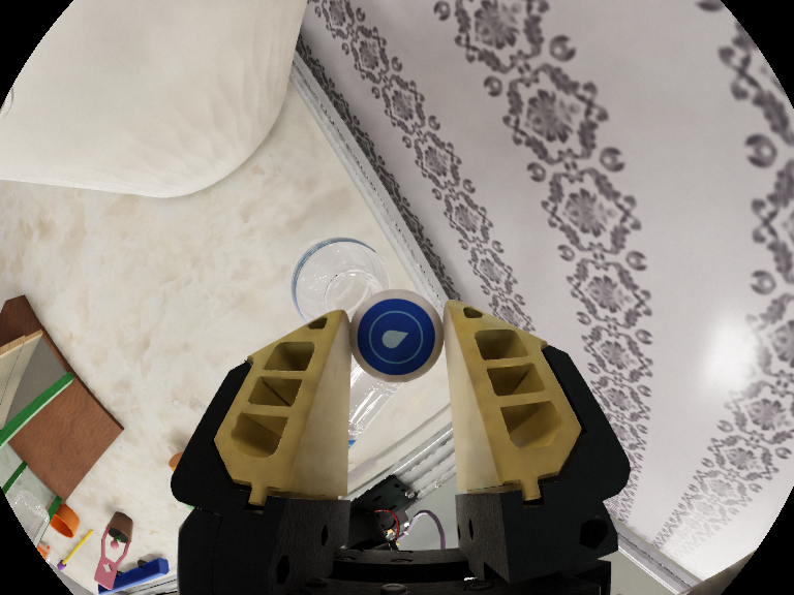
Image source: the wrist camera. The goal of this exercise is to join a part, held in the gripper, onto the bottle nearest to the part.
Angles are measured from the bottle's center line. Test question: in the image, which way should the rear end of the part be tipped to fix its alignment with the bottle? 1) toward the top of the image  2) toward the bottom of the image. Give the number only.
2
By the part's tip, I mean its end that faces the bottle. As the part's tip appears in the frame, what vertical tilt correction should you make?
Tip tilted up
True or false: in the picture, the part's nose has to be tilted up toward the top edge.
True
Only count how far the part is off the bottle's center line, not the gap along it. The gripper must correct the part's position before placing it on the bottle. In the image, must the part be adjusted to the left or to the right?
To the left
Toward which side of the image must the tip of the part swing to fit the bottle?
Left
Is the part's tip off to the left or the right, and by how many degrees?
The right, 22°
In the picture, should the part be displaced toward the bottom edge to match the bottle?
No
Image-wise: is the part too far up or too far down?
Too far down
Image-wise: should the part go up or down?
Up
